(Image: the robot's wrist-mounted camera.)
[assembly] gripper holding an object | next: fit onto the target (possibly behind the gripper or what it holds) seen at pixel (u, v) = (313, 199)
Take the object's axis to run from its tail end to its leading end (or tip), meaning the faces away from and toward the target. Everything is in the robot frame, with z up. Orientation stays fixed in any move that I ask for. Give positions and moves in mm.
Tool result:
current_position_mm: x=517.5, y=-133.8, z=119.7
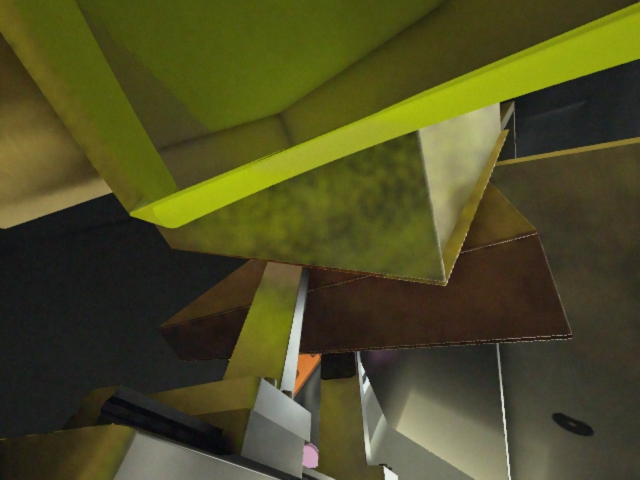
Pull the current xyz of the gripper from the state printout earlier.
x=517.5, y=-133.8, z=119.7
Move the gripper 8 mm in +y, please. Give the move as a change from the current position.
x=0.0, y=8.0, z=0.0
